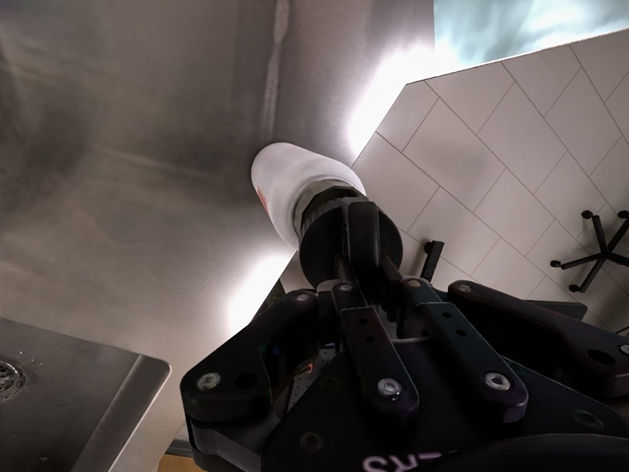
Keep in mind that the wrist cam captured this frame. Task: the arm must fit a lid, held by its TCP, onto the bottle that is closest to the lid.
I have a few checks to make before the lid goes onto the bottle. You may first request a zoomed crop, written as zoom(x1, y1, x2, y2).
zoom(220, 60, 460, 300)
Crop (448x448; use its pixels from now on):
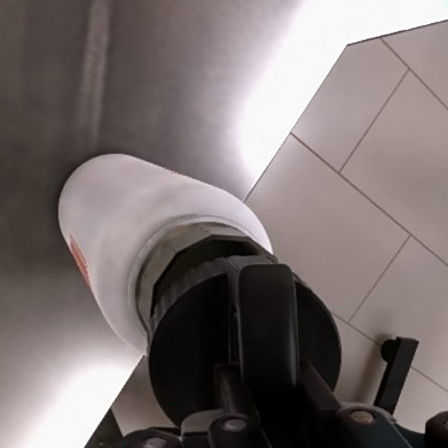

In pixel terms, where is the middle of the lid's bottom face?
[236, 344]

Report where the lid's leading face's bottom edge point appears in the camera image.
[233, 425]

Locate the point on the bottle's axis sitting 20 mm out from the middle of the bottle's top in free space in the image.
[238, 323]

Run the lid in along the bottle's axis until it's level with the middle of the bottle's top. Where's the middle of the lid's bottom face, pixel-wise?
[213, 321]

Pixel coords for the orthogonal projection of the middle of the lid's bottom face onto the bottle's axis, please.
[244, 328]

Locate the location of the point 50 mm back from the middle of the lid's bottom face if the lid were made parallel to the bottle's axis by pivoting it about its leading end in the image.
[299, 406]

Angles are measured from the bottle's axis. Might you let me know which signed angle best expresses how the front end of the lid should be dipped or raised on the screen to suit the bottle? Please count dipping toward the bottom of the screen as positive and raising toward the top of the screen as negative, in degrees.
-3°

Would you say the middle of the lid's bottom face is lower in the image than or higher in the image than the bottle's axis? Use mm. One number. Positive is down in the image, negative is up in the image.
+6.0

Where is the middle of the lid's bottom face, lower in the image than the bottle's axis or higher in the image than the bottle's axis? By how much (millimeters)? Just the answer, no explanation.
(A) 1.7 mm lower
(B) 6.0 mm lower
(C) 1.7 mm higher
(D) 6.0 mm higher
B

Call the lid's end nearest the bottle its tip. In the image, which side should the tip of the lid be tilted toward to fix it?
Left

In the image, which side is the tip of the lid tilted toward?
Right
